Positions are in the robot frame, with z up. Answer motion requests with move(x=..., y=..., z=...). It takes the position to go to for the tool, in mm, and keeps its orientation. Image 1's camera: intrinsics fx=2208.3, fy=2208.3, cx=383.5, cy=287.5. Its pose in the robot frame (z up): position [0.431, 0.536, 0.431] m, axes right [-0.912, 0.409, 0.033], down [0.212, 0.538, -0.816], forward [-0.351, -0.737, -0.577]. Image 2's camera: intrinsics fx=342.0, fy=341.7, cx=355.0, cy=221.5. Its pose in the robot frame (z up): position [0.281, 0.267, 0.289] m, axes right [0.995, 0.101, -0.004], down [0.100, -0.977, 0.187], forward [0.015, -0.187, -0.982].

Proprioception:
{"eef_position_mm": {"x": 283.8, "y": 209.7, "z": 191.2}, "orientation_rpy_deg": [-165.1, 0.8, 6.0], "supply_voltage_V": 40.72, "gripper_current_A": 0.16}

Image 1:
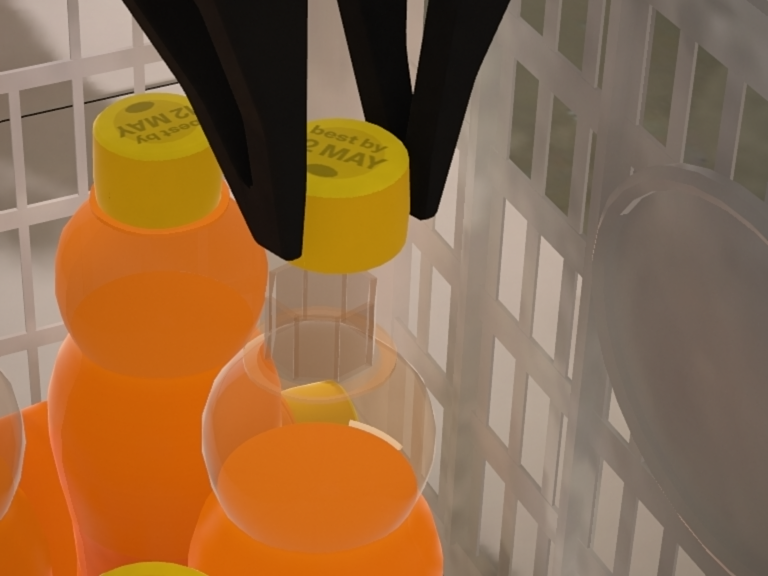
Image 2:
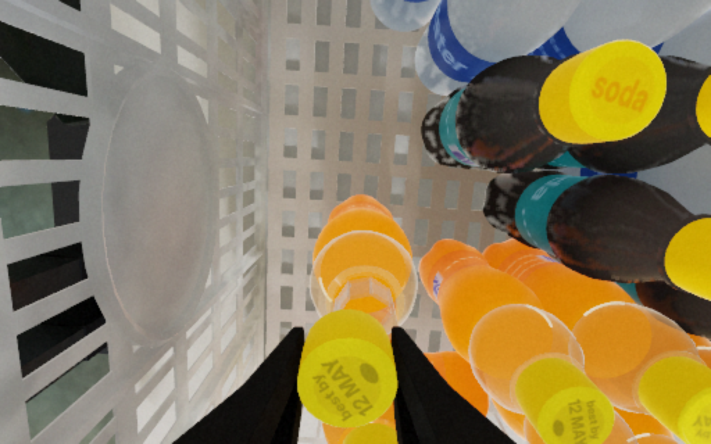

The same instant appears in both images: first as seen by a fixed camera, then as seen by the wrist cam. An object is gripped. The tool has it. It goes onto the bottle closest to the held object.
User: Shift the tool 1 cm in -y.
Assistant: move(x=283.8, y=199.7, z=191.2)
